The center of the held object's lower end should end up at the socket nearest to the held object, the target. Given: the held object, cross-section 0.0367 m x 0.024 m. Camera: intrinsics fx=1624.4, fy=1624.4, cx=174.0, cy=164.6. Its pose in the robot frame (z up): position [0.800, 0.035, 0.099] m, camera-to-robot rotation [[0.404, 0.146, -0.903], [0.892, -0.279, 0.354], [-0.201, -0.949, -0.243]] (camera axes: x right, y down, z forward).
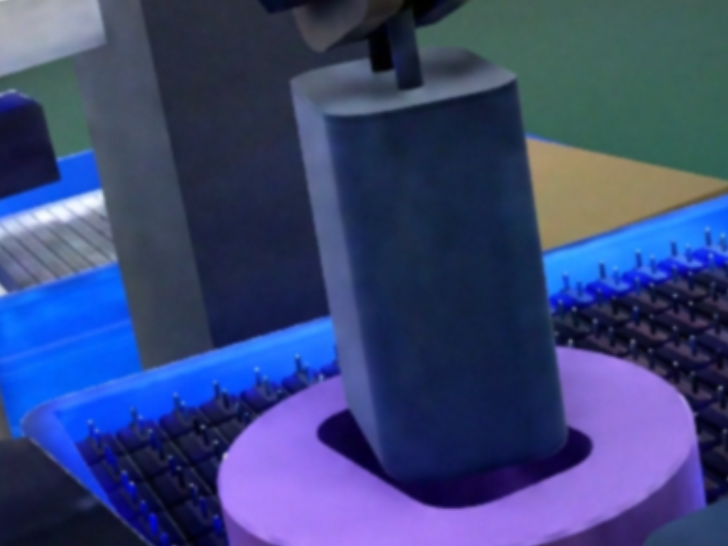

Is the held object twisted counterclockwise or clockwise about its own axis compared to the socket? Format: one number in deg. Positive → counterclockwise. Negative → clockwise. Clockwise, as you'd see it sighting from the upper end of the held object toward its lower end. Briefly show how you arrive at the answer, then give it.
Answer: Across its lower end, its midline runs from (364, 442) to (538, 405)
Matched to the socket, that would run from (375, 452) to (525, 396)
So it's rolled about 19° clockwise
So: -19
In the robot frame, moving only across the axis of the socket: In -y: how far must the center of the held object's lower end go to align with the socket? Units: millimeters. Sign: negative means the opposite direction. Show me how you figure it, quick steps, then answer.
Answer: Move right ≈ -0.8 mm, along [0.49, 0.87, 0.00]
Move away from the camera ≈ -2.6 mm, along [-0.87, 0.49, 0.00]
y: -0.8 × 0.87 + -2.6 × 0.49 = -2.0 mm
So: 2.0
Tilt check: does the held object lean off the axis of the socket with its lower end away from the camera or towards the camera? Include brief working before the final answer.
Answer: If it were straight, the held object would be seen about 65° from end-on
It's seen about 67° from end-on
Its upper end leans 67 - 65 = 2° away from the camera, so its lower end points towards the camera
So: towards
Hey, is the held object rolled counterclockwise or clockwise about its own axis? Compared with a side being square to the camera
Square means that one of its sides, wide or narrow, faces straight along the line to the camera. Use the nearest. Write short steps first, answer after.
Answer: Across its lower end, its midline runs from (364, 442) to (538, 405)
Square to the camera, that would run from (362, 435) to (542, 411)
So it's rolled about 12° counterclockwise
So: counterclockwise
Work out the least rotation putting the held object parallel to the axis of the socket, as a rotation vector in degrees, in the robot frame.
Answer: [2, 1, 0]
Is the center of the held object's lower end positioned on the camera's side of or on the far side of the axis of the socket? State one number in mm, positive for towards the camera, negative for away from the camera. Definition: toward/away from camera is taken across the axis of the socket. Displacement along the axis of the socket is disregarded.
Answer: -2.6
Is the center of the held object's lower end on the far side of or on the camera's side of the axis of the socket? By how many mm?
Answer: 2.6 mm to the far side
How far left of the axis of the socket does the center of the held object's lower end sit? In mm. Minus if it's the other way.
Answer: -0.8
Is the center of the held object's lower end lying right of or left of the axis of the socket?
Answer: right
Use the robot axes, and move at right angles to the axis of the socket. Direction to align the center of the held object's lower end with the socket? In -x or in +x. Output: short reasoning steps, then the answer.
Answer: Move right ≈ -0.8 mm, along [0.49, 0.87, 0.00]
Move away from the camera ≈ -2.6 mm, along [-0.87, 0.49, 0.00]
x: -0.8 × 0.49 + -2.6 × -0.87 = 1.9 mm
So: +x
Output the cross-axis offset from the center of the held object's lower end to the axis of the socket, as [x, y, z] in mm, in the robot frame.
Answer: [1.9, -2.0, 0.0]
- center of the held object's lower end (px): (451, 423)
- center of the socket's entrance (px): (448, 437)
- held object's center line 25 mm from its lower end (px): (423, 246)
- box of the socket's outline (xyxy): [316, 378, 592, 508]
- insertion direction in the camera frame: [0.20, 0.95, 0.24]
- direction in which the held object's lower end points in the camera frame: [0.18, 0.96, 0.22]
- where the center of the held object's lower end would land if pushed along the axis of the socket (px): (452, 428)
